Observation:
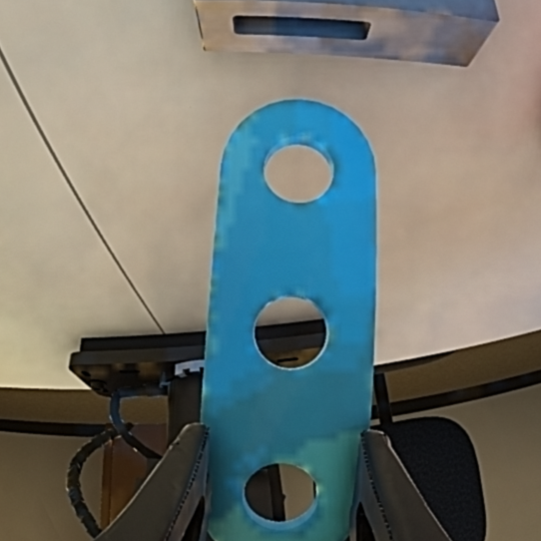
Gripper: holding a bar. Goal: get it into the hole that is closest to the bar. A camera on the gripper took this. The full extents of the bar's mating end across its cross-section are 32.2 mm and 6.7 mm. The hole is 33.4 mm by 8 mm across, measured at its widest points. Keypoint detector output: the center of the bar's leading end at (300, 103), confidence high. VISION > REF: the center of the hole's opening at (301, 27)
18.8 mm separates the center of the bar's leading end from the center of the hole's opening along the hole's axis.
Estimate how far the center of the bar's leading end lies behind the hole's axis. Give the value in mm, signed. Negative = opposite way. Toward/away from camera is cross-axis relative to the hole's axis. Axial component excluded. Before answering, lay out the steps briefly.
Leading end at (300, 103), hole at (301, 27)
Gap along the axis ≈ 18.8 mm
Pushed straight in, it lands at (301, 38)
Its miss has a component of 11.6 px away from the viewer
Scale that way ≈ 2.3 px/mm
Offset = 11.6 / 2.3 = 5.0 mm
Answer: 5.0
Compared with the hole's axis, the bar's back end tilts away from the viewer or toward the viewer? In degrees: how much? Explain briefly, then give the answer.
If it were straight, the bar would be seen about 63° from end-on
It's seen about 62° from end-on
Its back end leans 63 - 62 = 1° toward the viewer, so its leading end points away from the viewer
Answer: 1° toward
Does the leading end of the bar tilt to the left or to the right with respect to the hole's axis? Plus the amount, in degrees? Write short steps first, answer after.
Leading end at (300, 103)
50 mm back along its center line: (291, 321)
If it were straight, that would be at (295, 322)
The difference has a component of 3.7 px to the left
At about 4.81 px/mm, that's 3.7 / 4.81 = 0.8 mm
Its back end leans asin(0.8 / 50) = 1° that way, so its leading end points to the right
Answer: 1° right
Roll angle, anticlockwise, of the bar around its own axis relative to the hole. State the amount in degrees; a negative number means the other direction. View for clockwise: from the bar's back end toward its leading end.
1
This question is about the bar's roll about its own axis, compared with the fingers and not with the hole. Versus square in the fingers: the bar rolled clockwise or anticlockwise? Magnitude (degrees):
1° clockwise
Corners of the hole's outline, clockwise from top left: (232, 15), (371, 22), (366, 40), (234, 34)
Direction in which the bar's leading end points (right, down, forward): [0.06, -0.95, 0.30]
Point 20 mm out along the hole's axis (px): (301, 98)
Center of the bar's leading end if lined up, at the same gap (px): (301, 93)
